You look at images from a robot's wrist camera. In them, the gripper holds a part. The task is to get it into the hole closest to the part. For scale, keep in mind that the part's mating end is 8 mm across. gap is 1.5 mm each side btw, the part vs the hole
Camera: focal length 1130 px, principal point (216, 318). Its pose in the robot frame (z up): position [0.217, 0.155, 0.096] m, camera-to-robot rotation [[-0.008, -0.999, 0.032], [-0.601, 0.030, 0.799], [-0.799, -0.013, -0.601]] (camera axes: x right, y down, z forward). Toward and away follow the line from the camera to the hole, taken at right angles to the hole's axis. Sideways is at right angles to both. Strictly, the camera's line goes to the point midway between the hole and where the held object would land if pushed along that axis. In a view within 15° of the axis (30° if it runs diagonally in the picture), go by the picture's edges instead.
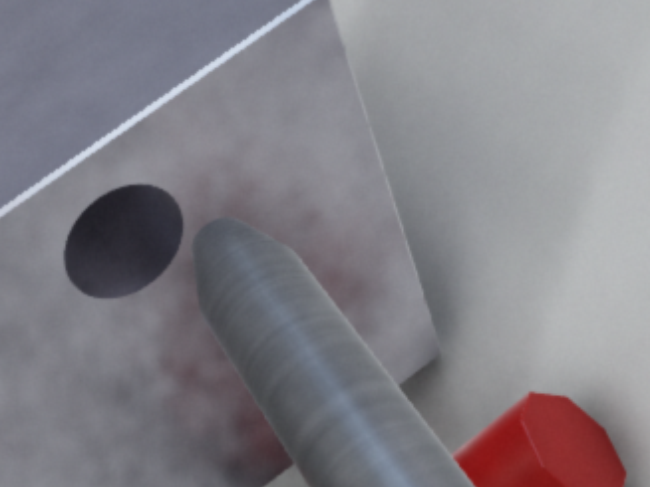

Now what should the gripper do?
Tilt the part's rear end 7° right, pivoting on its leading end. Shift the part 5.4 mm left and 3.1 mm to the far side. Then slide it straight in.
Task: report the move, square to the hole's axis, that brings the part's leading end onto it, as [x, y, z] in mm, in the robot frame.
[-5.1, 3.6, 0.5]
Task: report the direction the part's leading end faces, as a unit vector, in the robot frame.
[0.64, 0.77, -0.09]
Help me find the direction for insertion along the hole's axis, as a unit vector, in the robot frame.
[0.57, 0.82, 0.00]
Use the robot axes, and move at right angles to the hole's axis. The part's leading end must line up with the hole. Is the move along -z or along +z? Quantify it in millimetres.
0.5 mm +z
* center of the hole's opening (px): (125, 242)
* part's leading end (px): (218, 240)
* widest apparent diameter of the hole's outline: 132 px
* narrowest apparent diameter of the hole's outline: 99 px
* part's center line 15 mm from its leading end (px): (308, 370)
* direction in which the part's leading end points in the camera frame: [-0.39, -0.61, 0.69]
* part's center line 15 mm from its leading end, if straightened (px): (332, 355)
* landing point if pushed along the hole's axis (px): (154, 176)
